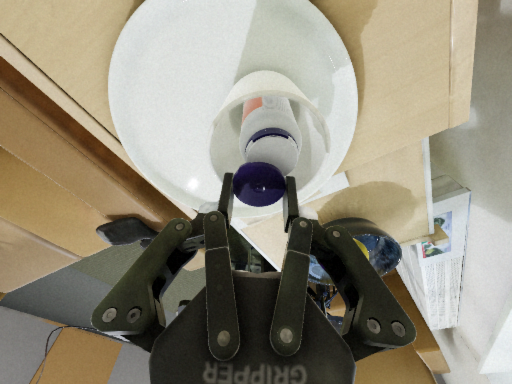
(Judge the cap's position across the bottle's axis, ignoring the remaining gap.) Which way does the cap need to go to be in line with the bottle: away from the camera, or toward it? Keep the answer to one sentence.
It needs to go toward the camera.

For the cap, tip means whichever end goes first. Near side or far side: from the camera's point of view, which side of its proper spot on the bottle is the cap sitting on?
Far side

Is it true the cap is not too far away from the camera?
No

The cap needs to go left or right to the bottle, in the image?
Right
